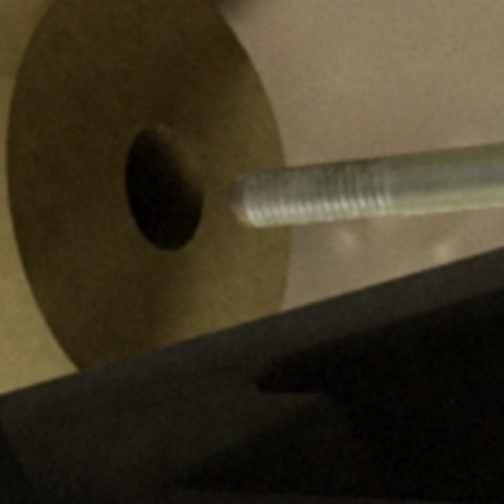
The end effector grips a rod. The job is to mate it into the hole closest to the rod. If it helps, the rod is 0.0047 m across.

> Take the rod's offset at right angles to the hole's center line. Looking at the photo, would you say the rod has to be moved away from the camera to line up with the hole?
No
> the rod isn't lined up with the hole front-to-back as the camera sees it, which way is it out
back, away from the camera
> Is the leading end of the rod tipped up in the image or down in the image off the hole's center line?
up
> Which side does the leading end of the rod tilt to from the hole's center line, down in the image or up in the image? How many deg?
2.8° up
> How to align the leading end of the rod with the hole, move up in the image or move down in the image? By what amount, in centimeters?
0.2 cm up
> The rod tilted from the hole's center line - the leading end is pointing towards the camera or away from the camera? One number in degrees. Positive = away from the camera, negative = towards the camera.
+0.3
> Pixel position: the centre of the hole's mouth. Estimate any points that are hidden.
[165, 187]
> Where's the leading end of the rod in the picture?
[232, 201]
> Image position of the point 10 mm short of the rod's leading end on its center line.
[336, 190]
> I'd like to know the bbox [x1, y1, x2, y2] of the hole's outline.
[124, 125, 203, 250]
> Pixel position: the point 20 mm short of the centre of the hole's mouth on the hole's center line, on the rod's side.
[376, 151]
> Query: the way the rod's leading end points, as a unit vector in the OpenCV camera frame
[-0.86, 0.13, 0.49]
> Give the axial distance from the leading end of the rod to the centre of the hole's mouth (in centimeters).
0.4
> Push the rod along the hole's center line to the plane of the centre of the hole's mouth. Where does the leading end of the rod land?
[193, 207]
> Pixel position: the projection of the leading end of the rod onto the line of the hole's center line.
[204, 180]
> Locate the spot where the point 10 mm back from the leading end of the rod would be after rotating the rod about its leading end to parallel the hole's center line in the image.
[335, 184]
